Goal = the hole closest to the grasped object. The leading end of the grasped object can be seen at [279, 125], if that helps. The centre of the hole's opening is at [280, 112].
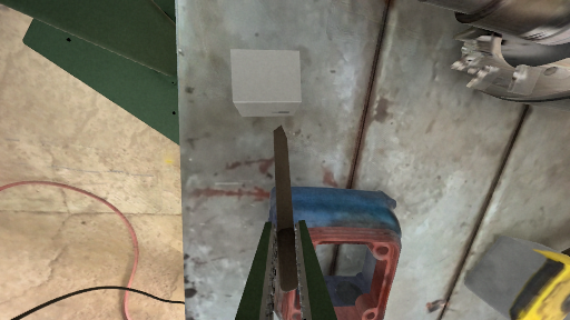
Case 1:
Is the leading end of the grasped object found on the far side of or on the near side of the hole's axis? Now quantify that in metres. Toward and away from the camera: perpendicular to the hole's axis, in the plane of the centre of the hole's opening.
Unclear from this view: somewhere between 0.0010 m to the far side and 0.0140 m to the far side. A closer look or another angle would help.
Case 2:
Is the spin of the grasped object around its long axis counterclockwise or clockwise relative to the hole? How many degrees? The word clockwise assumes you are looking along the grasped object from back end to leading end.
Hard to tell from this view: somewhere between 32° clockwise and 5° counterclockwise. A closer look or another angle would help.
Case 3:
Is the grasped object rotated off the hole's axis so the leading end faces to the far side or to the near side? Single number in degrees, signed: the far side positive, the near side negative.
-1
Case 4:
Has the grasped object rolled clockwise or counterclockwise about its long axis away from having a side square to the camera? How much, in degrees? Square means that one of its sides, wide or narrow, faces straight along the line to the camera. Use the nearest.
Unclear from this view: somewhere between 38° clockwise and 1° clockwise. A closer look or another angle would help.
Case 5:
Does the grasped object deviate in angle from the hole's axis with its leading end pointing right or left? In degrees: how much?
Left, 1°
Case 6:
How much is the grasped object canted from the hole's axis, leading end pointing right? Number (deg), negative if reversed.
-1
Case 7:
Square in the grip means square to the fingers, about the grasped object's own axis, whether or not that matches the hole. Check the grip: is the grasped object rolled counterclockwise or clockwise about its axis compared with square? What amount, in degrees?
Hard to tell from this view: somewhere between 55° clockwise and 18° clockwise. A closer look or another angle would help.
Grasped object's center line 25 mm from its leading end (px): [281, 159]
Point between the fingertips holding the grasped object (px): [285, 238]
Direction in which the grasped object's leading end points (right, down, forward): [-0.06, -1.00, -0.02]
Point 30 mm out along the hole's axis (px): [281, 154]
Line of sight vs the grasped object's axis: 80°
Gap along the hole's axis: 0.0082 m
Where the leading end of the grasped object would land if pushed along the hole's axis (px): [279, 113]
